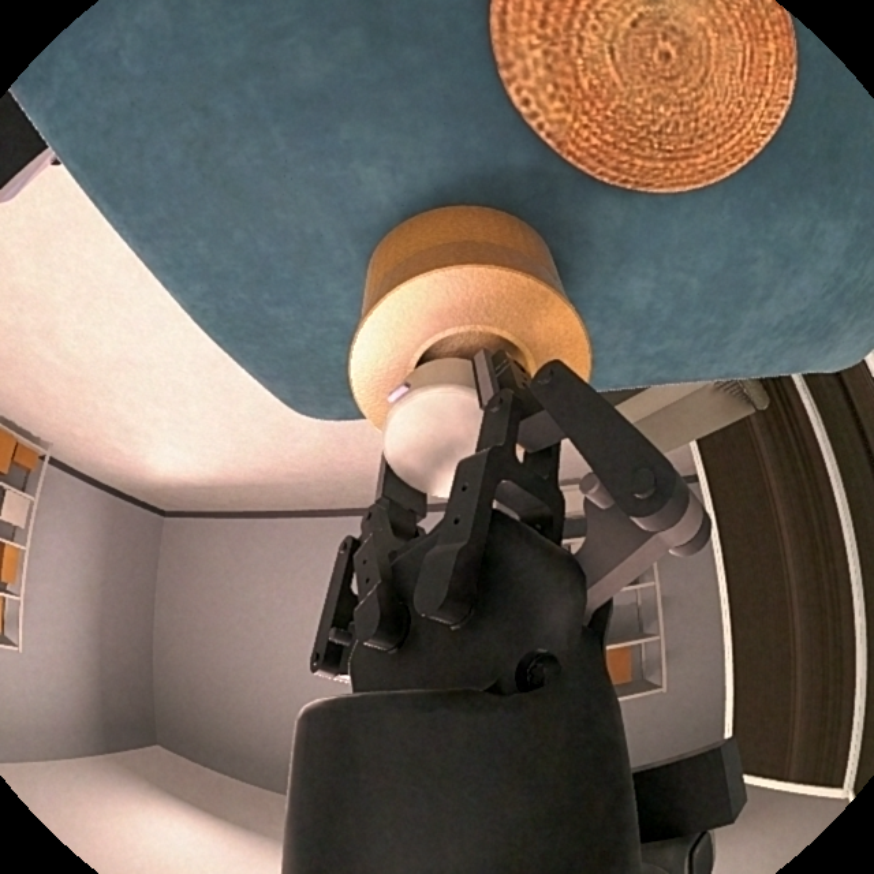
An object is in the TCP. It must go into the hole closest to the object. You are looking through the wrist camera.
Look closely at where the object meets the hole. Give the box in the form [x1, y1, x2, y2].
[310, 280, 600, 570]
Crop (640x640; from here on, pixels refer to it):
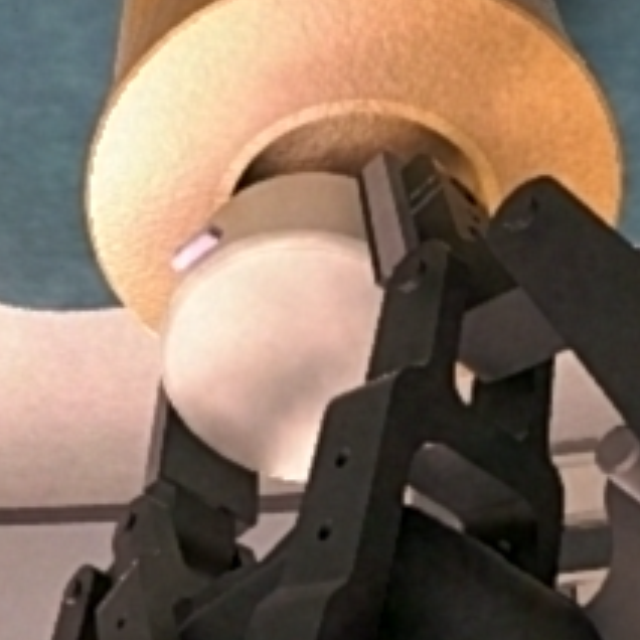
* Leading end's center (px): (317, 296)
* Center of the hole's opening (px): (358, 226)
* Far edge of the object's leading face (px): (324, 402)
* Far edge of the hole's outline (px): (363, 320)
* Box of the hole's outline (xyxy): [226, 113, 488, 319]
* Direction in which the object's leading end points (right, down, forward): [0.12, -0.56, 0.82]
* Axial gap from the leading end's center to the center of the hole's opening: 14 mm
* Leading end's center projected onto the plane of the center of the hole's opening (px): (315, 251)
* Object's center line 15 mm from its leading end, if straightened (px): (319, 350)
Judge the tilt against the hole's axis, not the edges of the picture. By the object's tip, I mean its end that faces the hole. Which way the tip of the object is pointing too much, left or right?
It points too much to the right.
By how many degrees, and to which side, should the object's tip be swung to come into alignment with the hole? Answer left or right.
5 degrees, left
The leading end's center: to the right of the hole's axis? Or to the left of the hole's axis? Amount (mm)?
9 mm left
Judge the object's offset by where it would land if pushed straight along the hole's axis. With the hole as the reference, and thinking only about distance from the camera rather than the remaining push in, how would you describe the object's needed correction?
Closer to the camera
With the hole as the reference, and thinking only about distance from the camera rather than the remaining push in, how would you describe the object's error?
Further from the camera than the target
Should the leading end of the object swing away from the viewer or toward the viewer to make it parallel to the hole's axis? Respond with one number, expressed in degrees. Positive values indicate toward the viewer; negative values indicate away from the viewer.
12
